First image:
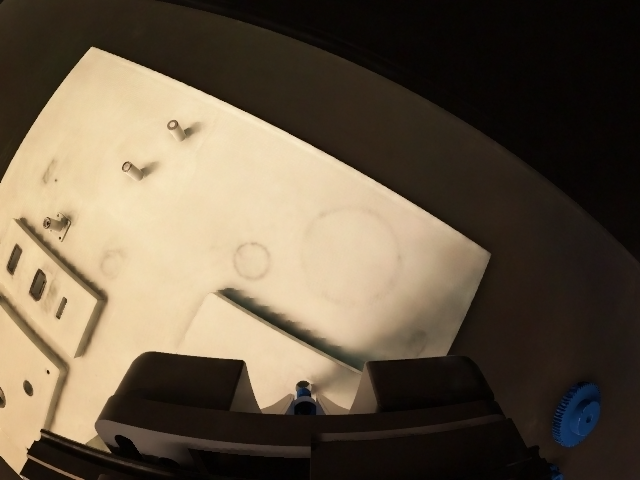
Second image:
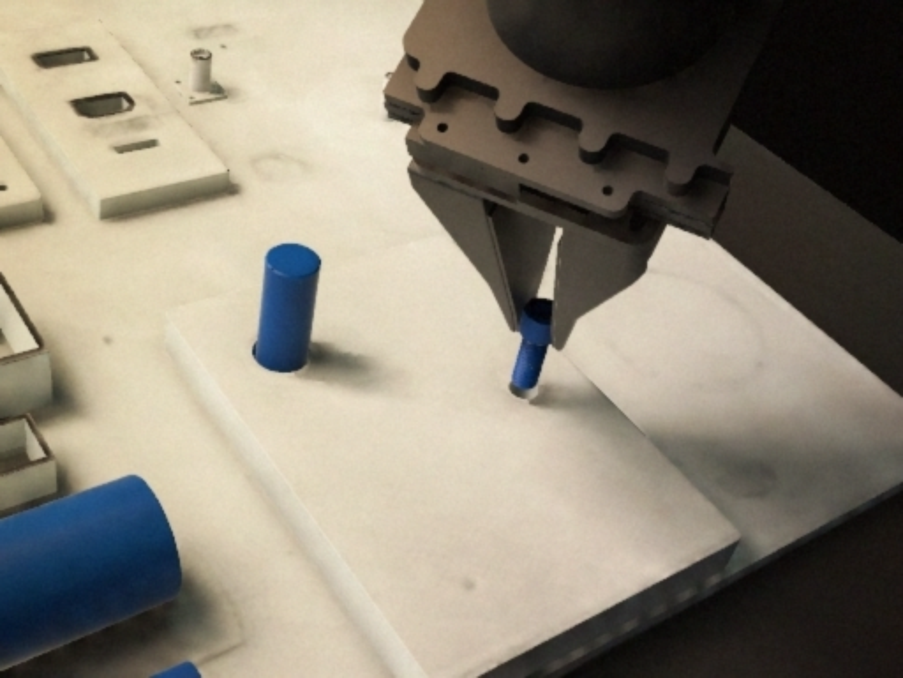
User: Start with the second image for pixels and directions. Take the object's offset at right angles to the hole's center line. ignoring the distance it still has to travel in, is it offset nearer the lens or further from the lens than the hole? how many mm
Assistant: nearer the lens, 2.0 mm
